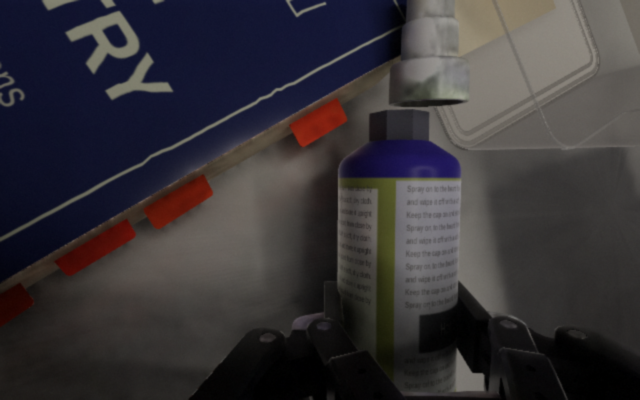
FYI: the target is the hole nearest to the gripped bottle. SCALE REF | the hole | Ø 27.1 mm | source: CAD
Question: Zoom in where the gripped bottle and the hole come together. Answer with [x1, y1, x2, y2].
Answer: [280, 30, 550, 300]
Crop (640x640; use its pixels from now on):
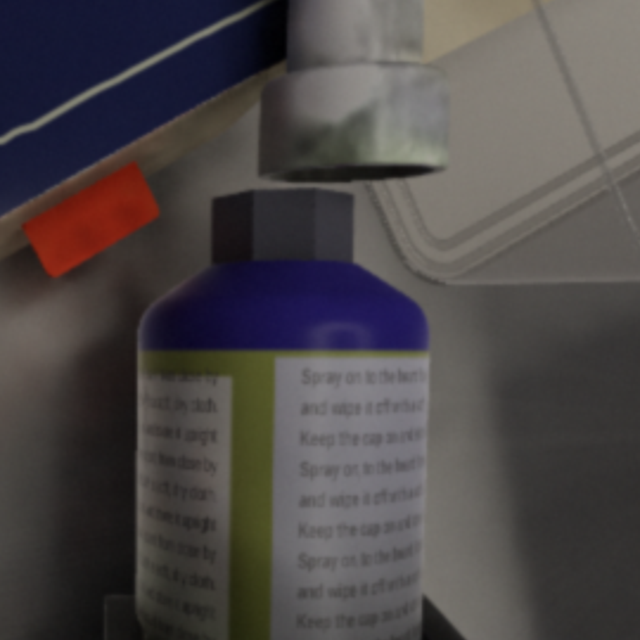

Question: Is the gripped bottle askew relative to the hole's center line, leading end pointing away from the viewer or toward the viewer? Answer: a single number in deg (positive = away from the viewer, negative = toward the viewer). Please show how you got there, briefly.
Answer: Leading end at (280, 201)
50 mm back along its center line: (276, 481)
If it were straight, that would be at (276, 475)
The difference has a component of 7.4 px toward the viewer
At about 1.39 px/mm, that's 7.4 / 1.39 = 5.3 mm
Its rear end leans asin(5.3 / 50) = 6° that way, so its leading end points away from the viewer
Final answer: +6
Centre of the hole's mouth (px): (349, 174)
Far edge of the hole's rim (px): (346, 181)
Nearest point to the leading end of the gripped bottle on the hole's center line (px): (349, 198)
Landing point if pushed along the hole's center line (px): (281, 178)
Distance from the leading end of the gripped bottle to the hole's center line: 11.7 mm
